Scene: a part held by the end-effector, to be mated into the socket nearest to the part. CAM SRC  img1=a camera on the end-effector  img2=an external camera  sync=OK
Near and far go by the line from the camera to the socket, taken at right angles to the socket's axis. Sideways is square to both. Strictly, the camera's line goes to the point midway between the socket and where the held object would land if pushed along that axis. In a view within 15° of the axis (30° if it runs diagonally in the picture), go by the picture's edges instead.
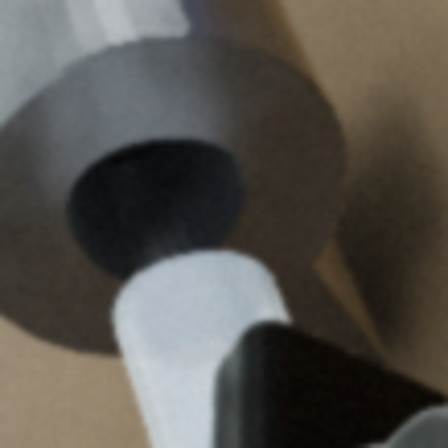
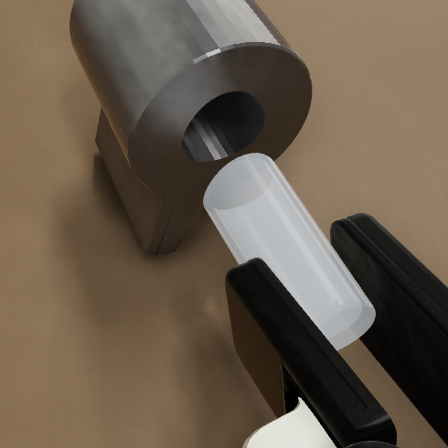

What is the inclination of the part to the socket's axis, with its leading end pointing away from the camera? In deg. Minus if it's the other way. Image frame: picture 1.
1
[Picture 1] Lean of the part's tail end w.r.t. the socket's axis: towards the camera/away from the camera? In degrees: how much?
1 degree towards
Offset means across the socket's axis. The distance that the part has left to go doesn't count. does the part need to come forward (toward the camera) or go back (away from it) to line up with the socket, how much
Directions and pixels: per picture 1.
forward, 3.1 mm
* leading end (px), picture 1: (194, 313)
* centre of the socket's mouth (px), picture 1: (156, 210)
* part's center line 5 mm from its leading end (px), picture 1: (206, 347)
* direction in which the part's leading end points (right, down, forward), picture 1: [-0.17, -0.65, 0.74]
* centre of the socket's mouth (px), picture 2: (224, 128)
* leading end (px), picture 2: (241, 184)
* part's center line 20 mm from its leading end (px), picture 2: (293, 265)
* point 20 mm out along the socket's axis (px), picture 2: (270, 202)
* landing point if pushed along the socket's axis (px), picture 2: (214, 139)
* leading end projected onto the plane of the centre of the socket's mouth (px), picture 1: (166, 232)
